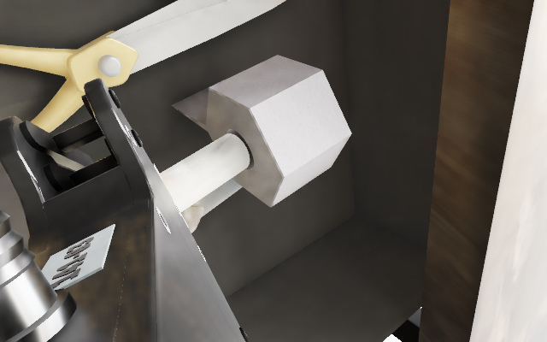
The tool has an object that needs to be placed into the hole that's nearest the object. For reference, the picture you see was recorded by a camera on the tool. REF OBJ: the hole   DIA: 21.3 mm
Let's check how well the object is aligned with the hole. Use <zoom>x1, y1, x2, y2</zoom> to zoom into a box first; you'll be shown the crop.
<zoom>130, 80, 260, 210</zoom>
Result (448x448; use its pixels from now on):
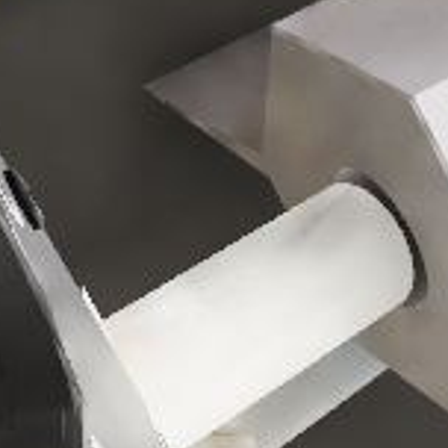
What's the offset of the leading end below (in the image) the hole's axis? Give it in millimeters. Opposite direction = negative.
-0.3
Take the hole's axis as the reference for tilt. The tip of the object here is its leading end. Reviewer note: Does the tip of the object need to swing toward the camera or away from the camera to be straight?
The tip needs to swing 10° toward the camera.
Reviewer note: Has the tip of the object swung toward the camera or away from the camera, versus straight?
The tip has swung 10° away from the camera.
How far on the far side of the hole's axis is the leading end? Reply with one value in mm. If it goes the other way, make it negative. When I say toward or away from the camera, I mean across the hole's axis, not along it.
0.8
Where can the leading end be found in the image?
(367, 244)
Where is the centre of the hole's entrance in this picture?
(379, 239)
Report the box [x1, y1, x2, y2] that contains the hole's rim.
[333, 168, 427, 308]
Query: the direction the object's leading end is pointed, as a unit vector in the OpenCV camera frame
[0.67, -0.48, 0.57]
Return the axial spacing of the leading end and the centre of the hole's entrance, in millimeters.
1.6 mm
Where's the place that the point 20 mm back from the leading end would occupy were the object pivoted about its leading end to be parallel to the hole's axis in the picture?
(242, 315)
